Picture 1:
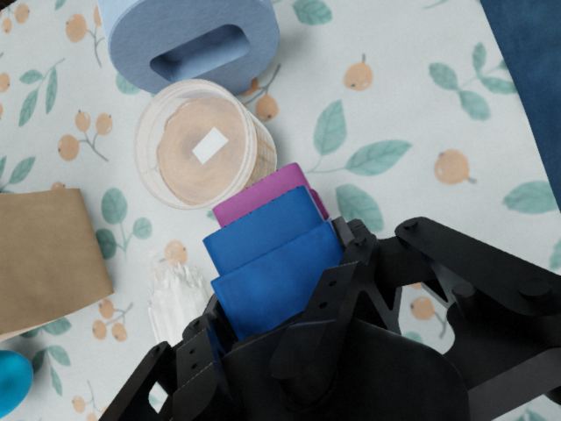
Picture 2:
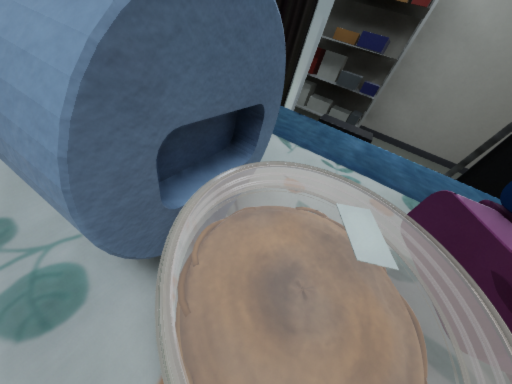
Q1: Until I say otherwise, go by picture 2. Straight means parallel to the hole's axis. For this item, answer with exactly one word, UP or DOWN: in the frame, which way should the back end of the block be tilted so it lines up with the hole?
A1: DOWN
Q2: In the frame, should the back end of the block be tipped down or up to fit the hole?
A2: down
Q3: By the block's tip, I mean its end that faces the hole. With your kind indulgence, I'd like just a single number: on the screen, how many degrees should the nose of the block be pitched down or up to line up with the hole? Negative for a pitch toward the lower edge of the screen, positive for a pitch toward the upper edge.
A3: +4.9°
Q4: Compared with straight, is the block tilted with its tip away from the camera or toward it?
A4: It's tilted with its tip toward the camera.
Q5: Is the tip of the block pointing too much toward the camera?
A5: Yes
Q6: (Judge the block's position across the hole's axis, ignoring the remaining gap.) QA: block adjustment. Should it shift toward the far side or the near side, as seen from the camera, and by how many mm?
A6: Near side, 11.5 mm
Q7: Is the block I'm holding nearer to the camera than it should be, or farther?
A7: It's farther than it should be.
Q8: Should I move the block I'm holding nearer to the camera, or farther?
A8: I should move it nearer.
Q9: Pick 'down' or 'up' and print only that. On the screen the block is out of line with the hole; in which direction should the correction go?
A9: down
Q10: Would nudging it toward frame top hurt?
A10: Yes
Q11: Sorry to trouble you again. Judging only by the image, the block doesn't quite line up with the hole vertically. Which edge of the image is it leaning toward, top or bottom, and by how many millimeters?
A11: Top, 6.2 mm
